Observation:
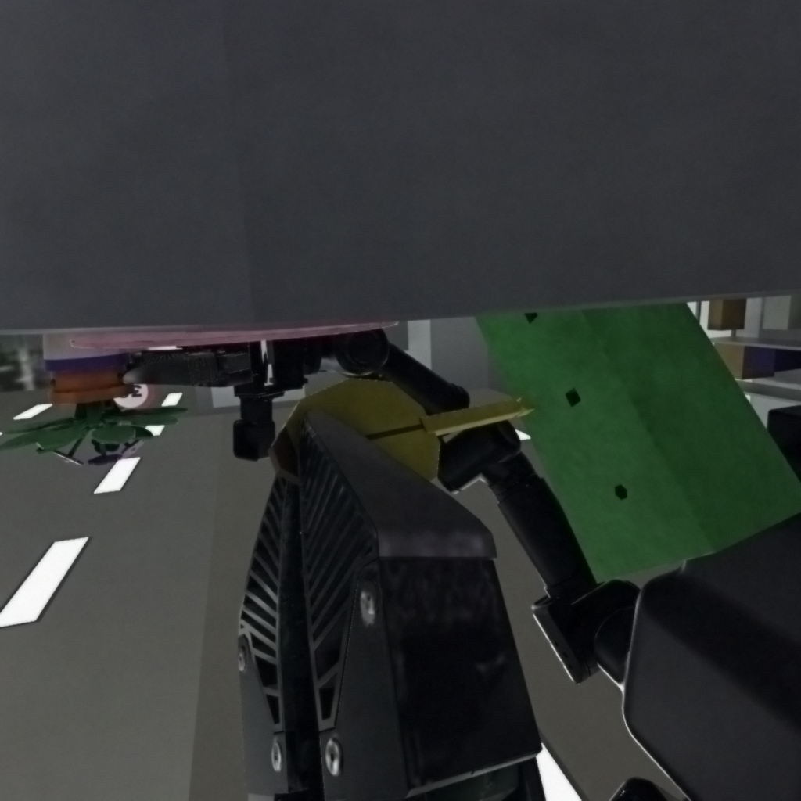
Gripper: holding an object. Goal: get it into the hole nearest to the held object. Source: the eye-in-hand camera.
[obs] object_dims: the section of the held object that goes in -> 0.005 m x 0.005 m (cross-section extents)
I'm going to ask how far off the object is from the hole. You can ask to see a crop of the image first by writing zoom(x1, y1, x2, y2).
zoom(440, 330, 600, 490)
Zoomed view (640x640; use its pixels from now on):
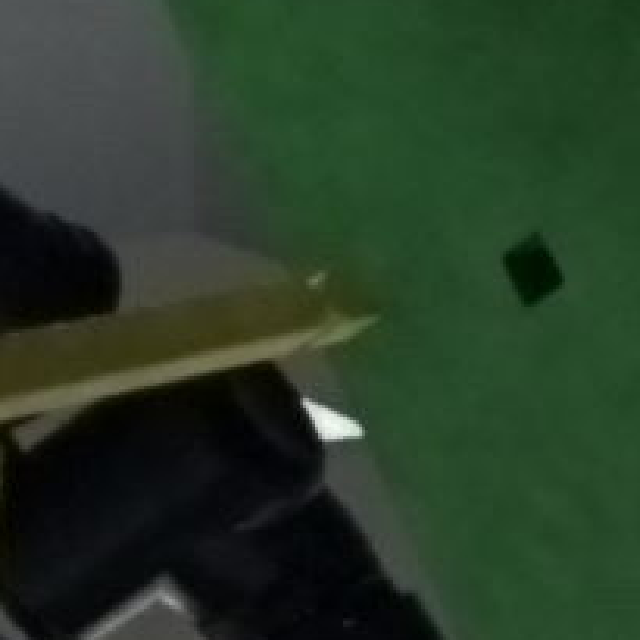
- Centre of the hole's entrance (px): (531, 269)
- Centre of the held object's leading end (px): (350, 303)
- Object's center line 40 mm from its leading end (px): (45, 369)
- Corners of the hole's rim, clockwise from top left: (499, 257), (537, 228), (565, 282), (526, 310)
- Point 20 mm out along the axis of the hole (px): (371, 301)
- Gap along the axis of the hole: 22 mm
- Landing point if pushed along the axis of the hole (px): (530, 268)
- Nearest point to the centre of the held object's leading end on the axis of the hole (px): (351, 305)
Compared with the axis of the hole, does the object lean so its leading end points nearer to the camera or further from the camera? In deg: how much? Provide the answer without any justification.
Further, 13.4 degrees
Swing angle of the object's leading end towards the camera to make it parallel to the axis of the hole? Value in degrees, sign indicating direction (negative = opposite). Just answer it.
13.4
